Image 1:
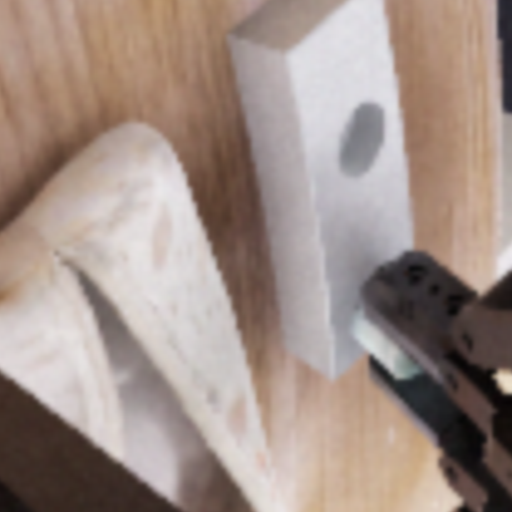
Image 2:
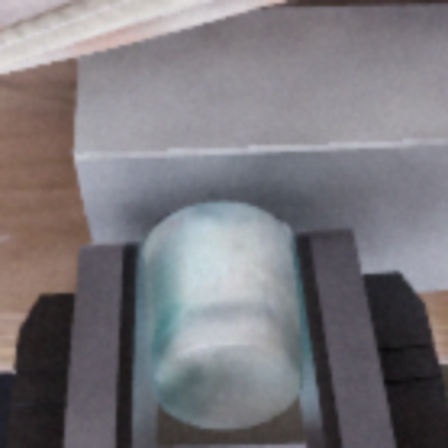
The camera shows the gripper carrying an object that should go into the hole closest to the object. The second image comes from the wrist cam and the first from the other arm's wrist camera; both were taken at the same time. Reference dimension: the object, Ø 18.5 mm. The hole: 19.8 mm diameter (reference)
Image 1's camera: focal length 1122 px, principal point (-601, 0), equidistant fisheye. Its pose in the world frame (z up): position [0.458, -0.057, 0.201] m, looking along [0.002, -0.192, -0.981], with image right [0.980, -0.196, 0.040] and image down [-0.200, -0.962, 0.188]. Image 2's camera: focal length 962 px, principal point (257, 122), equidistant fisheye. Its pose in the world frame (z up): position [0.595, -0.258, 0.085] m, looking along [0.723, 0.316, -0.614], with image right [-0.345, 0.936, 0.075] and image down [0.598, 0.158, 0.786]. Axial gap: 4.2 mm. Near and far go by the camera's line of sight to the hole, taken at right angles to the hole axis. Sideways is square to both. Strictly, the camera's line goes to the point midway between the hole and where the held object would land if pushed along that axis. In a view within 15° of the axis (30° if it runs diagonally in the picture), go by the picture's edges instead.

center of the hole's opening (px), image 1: (378, 296)
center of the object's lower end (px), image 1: (379, 311)
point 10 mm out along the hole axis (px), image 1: (403, 310)
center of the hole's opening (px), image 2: (215, 246)
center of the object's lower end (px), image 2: (218, 257)
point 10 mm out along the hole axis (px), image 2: (220, 316)
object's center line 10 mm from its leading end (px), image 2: (223, 320)
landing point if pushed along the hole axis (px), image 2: (217, 228)
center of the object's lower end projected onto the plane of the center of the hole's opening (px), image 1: (368, 305)
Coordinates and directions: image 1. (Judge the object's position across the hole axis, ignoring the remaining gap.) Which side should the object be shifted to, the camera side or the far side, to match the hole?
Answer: The far side, 3 mm.
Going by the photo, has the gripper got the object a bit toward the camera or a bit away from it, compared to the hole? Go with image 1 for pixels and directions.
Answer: A bit toward the camera, 3 mm.
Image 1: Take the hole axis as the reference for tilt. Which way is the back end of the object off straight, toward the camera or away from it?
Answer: Toward the camera, by 8.3°.
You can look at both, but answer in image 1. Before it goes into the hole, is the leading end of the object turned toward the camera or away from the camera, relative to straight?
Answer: away
